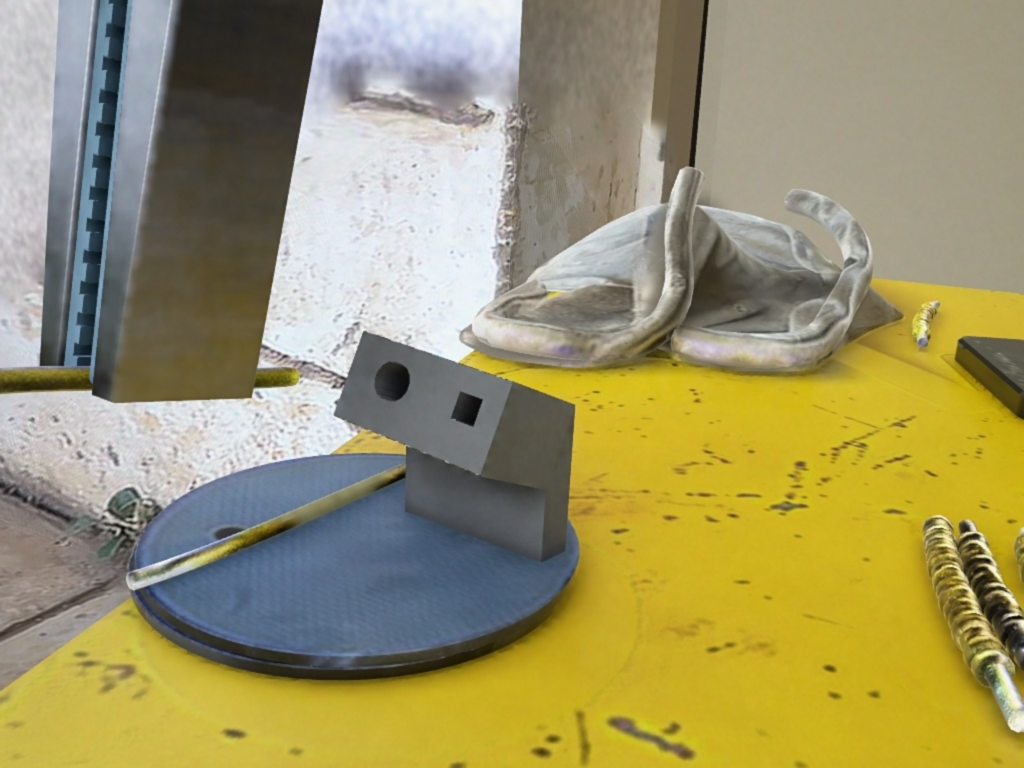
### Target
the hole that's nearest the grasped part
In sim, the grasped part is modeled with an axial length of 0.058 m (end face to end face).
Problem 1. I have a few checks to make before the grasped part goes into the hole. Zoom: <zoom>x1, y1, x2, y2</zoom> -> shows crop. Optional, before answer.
<zoom>230, 280, 470, 520</zoom>
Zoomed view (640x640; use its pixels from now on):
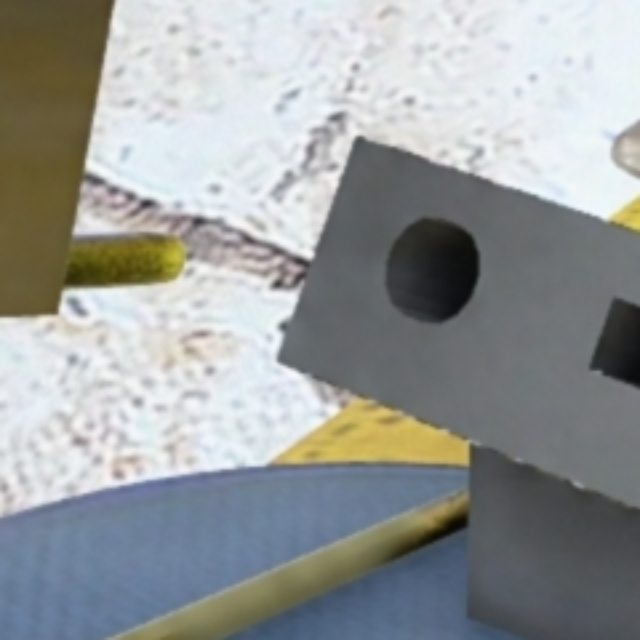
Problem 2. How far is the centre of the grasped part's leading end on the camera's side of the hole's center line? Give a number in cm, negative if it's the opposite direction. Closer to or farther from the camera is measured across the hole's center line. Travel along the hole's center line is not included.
-0.44
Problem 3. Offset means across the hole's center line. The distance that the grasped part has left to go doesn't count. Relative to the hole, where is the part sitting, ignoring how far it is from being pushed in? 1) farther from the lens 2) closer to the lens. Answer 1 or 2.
1
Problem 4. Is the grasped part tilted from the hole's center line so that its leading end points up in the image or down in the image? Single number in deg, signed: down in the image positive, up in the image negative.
-12
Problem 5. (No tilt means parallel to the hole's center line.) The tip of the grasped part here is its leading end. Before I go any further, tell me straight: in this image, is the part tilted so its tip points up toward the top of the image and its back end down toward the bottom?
Yes
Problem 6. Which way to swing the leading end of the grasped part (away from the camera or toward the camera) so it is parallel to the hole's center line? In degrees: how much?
0°
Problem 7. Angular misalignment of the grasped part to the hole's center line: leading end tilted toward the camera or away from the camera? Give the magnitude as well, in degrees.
0°
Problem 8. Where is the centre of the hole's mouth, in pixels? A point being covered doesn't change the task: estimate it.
(431, 270)
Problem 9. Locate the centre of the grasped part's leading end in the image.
(171, 256)
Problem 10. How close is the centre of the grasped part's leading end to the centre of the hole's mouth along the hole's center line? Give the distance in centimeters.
2.03 cm
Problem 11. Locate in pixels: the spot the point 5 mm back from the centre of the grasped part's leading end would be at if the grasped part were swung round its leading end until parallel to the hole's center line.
(117, 241)
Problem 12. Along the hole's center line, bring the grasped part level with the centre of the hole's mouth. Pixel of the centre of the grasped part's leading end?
(367, 311)
